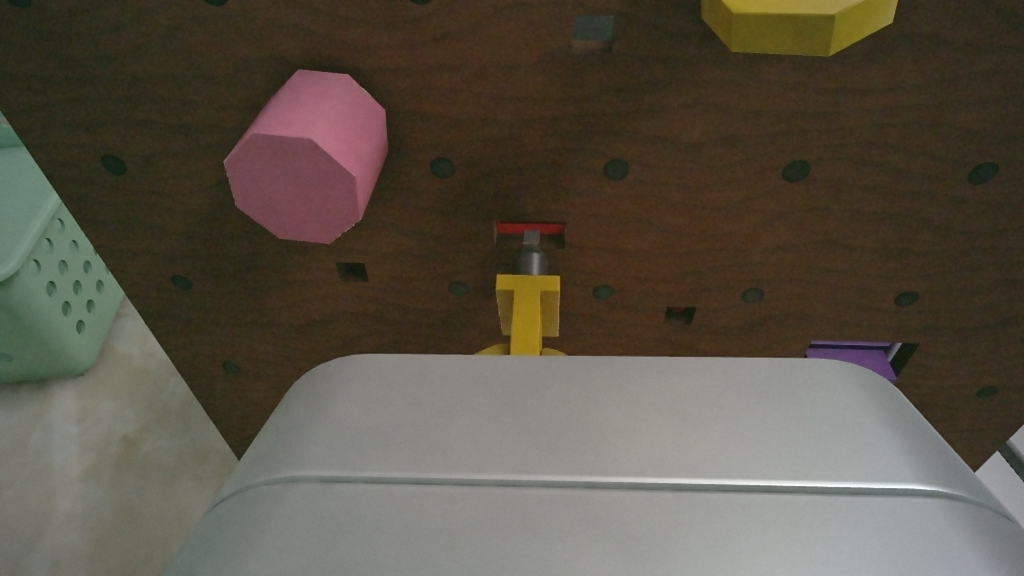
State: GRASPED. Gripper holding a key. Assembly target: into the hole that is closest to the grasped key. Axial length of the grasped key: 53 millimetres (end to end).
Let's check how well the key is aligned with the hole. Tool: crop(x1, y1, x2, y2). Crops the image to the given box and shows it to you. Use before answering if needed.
crop(430, 170, 660, 400)
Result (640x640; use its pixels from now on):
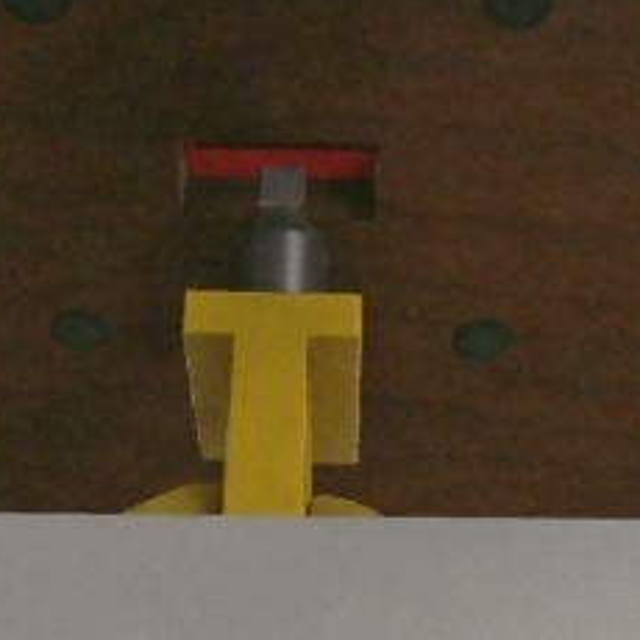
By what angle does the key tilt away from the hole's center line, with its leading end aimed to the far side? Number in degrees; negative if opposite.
-15.5
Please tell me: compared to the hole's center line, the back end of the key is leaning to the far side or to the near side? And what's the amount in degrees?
15.5° to the far side
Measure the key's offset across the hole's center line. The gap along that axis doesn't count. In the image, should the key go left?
Yes
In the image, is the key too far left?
No
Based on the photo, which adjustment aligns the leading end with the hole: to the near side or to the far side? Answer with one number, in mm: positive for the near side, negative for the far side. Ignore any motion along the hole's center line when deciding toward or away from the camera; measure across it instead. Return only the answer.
0
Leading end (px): (284, 215)
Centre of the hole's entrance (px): (277, 180)
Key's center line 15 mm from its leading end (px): (277, 363)
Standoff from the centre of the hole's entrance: 4 mm
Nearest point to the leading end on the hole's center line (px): (275, 212)
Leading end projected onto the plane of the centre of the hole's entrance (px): (285, 184)
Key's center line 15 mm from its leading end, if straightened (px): (276, 335)
